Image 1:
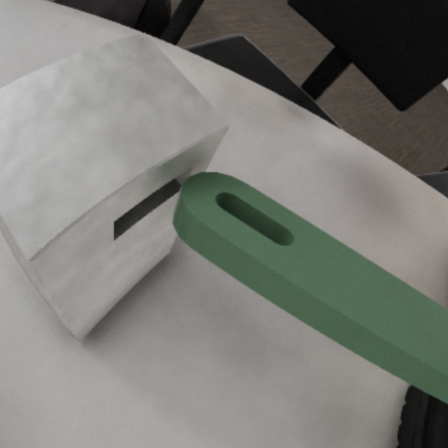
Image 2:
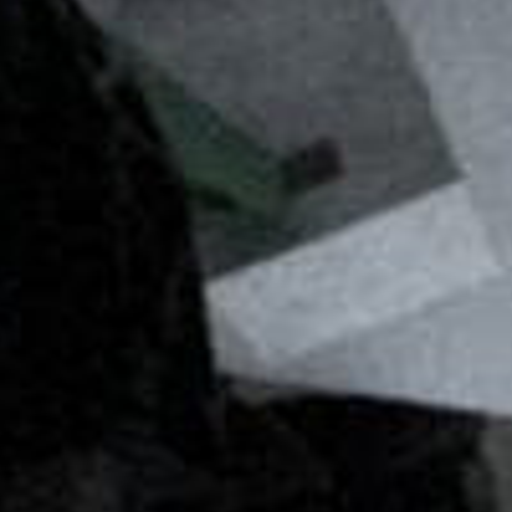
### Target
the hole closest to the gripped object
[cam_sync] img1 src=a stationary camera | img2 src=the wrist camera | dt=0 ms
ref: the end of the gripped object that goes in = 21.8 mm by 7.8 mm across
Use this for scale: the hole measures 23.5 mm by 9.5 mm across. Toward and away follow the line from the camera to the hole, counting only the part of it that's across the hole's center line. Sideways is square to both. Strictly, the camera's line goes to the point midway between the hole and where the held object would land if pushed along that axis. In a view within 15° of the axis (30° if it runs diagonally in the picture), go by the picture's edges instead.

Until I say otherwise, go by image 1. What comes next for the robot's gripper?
Tilt the gripped object's back end 13° down in the image and 6° away from the camera, pivoting on its leading end. Roll it 17° counterclockwise, as seen from its back end. Move the gripped object 7.4 mm down in the image. Then push it straight in.
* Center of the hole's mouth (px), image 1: (152, 202)
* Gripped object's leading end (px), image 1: (185, 190)
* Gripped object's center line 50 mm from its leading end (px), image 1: (367, 305)
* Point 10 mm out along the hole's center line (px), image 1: (179, 233)
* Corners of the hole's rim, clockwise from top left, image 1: (114, 221), (193, 166), (183, 188), (113, 241)
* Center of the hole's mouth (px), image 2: (280, 179)
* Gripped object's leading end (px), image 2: (247, 200)
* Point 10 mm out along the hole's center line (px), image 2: (262, 153)
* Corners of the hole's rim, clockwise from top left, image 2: (216, 183), (331, 135), (345, 175), (227, 224)
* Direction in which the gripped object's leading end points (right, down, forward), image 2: [0.49, 0.29, 0.82]
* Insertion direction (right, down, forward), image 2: [0.41, 0.51, 0.75]
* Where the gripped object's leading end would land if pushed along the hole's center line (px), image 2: (253, 209)
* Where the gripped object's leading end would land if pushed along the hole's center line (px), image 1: (175, 179)
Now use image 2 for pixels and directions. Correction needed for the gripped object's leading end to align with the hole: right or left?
Right
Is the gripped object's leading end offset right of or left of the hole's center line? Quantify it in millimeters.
Left, 7.1 mm
